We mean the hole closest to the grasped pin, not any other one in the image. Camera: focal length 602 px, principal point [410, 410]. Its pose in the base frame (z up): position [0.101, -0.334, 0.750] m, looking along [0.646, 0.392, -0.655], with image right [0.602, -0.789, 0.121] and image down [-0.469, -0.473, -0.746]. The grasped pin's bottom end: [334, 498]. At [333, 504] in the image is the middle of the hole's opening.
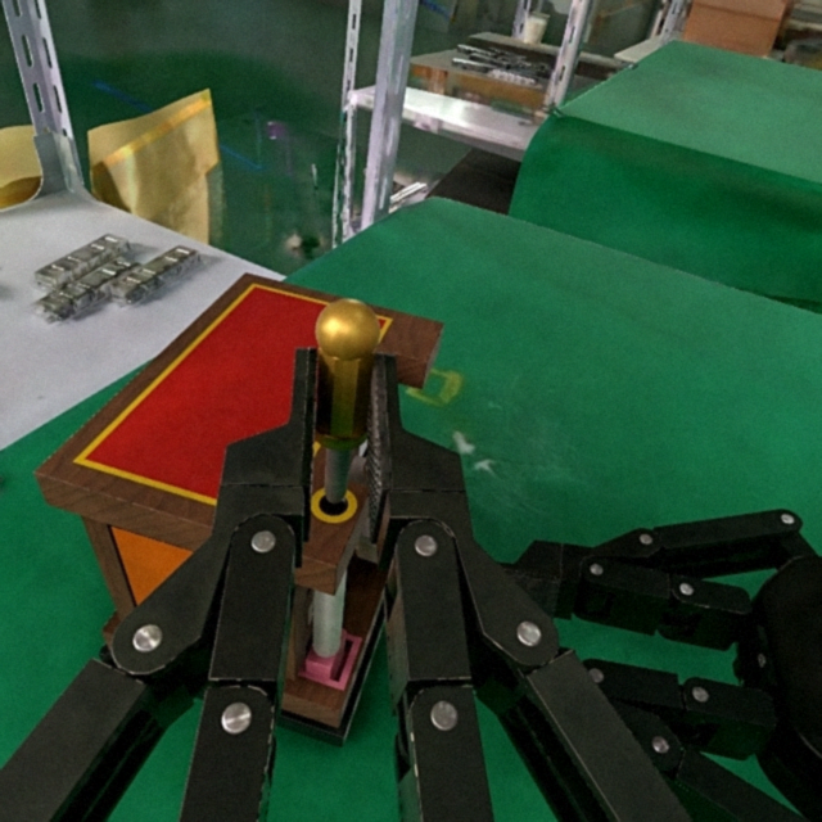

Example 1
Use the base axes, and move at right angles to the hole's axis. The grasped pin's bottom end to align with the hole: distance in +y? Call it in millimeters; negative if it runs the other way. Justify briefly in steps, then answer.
Move right ≈ -0.2 mm, along [0.65, -0.76, 0.00]
Move away from the camera ≈ 2.5 mm, along [0.76, 0.65, 0.00]
y: -0.2 × -0.76 + 2.5 × 0.65 = 1.8 mm
Answer: 1.8
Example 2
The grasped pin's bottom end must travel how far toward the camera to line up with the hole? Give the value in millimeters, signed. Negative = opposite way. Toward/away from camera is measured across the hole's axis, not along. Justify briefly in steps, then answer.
Bottom at [334, 498], hole at [333, 504]
Gap along the axis ≈ 5.5 mm
Pushed straight in, it lands at [334, 511]
Its miss has a component of 7.2 px toward the camera
Scale that way ≈ 2.82 px/mm
Offset = 7.2 / 2.82 = 2.6 mm
Answer: -2.6
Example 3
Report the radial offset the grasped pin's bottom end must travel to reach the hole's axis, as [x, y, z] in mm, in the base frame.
[1.8, 1.8, 0.0]
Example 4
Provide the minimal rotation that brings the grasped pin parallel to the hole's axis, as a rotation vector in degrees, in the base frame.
[1, -2, 0]
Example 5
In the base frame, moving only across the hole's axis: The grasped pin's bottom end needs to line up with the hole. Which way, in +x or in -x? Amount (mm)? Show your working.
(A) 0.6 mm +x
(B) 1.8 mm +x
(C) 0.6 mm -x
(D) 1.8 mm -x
Move right ≈ -0.2 mm, along [0.65, -0.76, 0.00]
Move away from the camera ≈ 2.5 mm, along [0.76, 0.65, 0.00]
x: -0.2 × 0.65 + 2.5 × 0.76 = 1.8 mm
Answer: B
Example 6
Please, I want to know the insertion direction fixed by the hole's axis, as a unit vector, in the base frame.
[0.00, 0.00, -1.00]
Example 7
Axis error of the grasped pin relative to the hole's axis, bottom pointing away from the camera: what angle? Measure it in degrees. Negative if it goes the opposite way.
-2
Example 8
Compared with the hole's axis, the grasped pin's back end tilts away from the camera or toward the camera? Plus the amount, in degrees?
Away, 2 deg
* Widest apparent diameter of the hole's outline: 26 px
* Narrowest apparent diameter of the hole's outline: 20 px
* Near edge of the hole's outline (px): [333, 514]
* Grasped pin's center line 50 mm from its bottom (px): [347, 343]
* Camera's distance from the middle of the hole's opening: 17.2 cm
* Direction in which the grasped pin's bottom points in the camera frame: [-0.13, 0.77, 0.62]
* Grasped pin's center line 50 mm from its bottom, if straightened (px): [343, 348]
